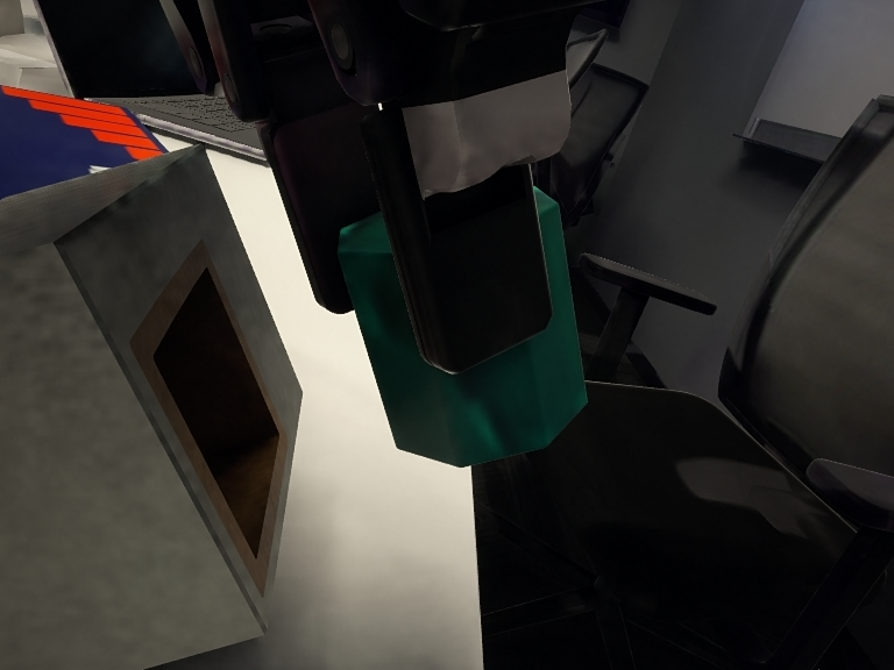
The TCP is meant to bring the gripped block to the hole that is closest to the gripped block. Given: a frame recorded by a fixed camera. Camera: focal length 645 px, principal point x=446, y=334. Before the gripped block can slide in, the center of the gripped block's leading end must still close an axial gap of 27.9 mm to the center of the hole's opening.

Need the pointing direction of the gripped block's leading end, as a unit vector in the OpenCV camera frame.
[-0.97, 0.25, -0.02]
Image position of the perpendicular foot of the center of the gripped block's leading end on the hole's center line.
x=373, y=362
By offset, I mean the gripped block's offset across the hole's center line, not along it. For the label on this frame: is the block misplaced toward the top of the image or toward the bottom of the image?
Top
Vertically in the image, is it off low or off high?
High
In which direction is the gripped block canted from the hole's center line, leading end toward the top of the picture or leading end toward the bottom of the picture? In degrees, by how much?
up, 1°
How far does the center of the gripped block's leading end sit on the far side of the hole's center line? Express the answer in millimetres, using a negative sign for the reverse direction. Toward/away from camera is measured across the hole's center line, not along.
0.7
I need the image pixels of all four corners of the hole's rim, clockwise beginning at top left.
x=206, y=266, x=280, y=435, x=256, y=561, x=149, y=352
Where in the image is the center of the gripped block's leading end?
x=368, y=340
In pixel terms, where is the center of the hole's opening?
x=229, y=402
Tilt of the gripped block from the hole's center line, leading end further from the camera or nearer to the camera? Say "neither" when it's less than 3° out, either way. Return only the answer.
neither
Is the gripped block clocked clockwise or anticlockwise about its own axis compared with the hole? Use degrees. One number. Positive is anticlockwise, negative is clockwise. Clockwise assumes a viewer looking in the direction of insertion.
-3
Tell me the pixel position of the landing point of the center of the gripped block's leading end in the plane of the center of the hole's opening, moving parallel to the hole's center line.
x=224, y=380
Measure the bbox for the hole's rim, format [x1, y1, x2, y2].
[149, 266, 280, 561]
